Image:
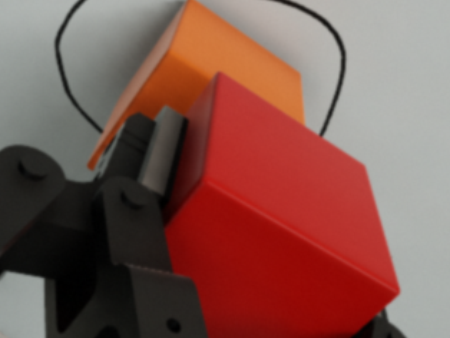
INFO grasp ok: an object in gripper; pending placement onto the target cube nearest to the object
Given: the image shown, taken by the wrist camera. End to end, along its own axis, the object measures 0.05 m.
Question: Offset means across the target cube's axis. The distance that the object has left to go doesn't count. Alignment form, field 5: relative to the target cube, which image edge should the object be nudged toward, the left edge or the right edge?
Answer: Left edge
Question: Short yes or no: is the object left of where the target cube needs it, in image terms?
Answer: No
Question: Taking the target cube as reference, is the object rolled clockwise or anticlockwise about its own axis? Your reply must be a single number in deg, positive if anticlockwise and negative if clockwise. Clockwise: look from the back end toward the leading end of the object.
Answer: 0
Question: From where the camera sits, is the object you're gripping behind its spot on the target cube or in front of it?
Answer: In front
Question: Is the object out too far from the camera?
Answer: No
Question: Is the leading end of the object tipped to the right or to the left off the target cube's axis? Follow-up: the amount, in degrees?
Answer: left, 1°
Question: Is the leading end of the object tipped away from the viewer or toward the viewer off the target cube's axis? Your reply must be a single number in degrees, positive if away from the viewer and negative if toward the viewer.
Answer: 1
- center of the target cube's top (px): (194, 155)
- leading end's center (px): (242, 181)
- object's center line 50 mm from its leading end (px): (237, 313)
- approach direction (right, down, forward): [0.02, -0.52, 0.85]
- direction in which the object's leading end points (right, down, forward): [-0.01, -0.50, 0.86]
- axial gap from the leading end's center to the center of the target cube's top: 16 mm
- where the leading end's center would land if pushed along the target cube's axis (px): (245, 151)
